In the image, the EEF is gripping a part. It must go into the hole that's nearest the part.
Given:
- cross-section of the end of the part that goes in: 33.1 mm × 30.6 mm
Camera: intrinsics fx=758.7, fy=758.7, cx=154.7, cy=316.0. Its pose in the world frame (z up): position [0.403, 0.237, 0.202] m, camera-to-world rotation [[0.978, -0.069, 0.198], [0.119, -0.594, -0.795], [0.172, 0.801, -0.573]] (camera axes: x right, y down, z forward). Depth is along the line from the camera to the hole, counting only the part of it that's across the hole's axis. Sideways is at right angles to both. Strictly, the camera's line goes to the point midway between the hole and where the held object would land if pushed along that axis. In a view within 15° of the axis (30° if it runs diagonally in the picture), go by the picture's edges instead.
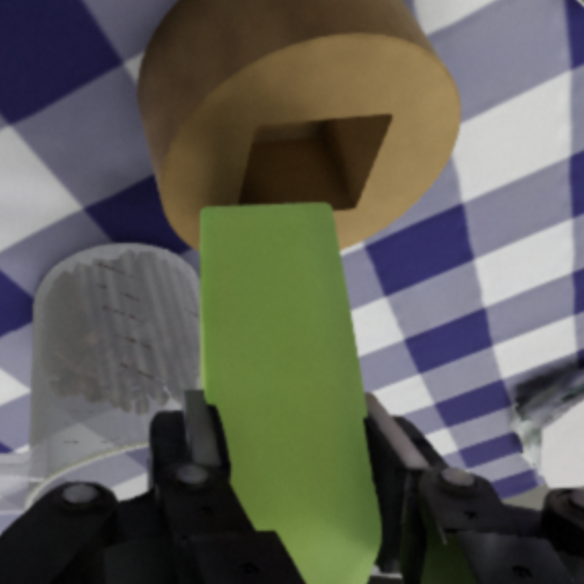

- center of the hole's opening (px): (310, 170)
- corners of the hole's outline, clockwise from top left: (253, 124), (393, 113), (358, 208), (235, 220)
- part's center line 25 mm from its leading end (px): (268, 319)
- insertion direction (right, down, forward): [-0.17, -0.80, 0.57]
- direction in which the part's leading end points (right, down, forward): [0.00, -0.83, 0.56]
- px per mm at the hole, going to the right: 3.8
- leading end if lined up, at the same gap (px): (331, 221)
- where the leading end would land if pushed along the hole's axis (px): (243, 187)

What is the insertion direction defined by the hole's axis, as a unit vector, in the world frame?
[0.00, 0.00, -1.00]

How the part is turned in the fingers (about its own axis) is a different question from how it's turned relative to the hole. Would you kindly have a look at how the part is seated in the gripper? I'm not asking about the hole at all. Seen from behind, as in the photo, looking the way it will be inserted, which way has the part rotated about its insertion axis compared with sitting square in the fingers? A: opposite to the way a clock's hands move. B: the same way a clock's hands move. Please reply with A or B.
A

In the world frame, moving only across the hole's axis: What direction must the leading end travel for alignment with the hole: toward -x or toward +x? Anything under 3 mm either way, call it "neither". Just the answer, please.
+x

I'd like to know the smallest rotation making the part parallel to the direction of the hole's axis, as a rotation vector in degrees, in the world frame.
[-3, 10, 0]

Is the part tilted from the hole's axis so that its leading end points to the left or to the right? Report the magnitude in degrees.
10° right

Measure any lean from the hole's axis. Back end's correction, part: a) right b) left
a

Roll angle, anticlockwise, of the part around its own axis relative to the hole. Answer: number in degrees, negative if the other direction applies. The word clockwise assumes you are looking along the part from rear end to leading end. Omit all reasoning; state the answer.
6

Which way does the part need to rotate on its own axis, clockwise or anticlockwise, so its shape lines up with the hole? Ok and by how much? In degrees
6° clockwise
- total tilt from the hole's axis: 10°
